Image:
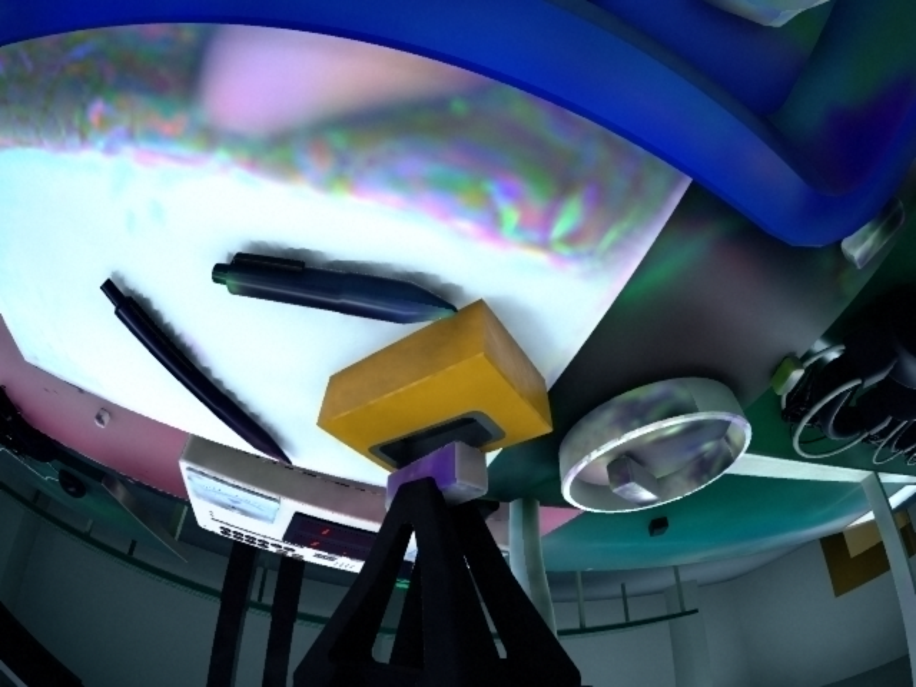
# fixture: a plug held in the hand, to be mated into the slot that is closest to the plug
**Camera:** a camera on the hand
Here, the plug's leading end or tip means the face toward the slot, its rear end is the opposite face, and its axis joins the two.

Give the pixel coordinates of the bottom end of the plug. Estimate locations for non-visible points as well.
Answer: (433, 462)
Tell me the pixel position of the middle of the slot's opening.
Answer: (433, 444)
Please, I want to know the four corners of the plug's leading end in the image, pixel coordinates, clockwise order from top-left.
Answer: (386, 472), (457, 436), (487, 450), (415, 483)
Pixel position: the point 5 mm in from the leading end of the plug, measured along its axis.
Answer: (433, 475)
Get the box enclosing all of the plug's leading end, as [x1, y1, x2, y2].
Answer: [386, 436, 487, 483]
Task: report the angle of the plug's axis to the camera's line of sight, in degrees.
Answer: 63
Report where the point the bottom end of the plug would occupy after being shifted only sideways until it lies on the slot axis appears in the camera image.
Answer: (433, 450)
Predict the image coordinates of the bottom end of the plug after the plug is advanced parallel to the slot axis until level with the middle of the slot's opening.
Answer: (434, 456)
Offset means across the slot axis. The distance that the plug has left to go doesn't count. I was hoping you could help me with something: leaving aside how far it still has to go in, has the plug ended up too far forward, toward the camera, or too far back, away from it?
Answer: back
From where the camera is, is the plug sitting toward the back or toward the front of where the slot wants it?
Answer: back
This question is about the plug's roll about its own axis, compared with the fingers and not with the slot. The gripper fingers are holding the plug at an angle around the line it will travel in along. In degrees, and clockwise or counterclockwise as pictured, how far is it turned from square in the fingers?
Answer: 7 degrees, counterclockwise
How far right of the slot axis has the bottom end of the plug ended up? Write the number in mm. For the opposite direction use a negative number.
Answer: 0.4
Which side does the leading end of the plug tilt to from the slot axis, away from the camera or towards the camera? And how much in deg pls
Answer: 1° towards
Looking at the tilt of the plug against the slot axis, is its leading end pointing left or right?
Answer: left
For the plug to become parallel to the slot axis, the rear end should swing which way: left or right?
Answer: left
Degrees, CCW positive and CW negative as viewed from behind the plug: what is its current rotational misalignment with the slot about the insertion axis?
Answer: 11°
